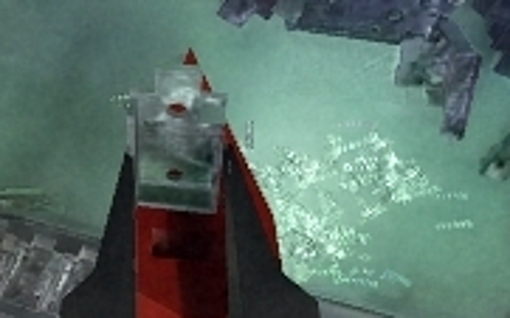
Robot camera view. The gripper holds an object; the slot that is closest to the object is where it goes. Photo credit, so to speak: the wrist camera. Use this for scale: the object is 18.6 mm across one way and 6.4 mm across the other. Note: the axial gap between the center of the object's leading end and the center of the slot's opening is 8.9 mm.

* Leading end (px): (174, 197)
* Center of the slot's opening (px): (197, 245)
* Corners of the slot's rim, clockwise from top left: (152, 228), (242, 233), (245, 262), (151, 257)
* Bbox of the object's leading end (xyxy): [130, 180, 217, 214]
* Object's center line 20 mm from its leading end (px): (175, 138)
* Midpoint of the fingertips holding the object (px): (175, 144)
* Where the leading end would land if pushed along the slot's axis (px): (173, 225)

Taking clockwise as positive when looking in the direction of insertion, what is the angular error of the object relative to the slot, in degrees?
5°

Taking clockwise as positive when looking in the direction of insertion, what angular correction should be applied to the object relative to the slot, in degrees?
-5°

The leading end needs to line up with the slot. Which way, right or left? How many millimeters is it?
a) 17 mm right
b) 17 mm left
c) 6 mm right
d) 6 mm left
c

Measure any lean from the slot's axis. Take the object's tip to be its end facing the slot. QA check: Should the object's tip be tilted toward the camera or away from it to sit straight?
The tip should be tilted 10° toward the camera.

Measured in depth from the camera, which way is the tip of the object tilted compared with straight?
Away from the camera

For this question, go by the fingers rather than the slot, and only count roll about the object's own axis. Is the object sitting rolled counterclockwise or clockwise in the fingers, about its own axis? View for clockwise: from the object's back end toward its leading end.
Clockwise

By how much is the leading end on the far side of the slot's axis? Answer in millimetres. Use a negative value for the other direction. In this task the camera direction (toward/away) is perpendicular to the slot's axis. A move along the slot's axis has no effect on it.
+5
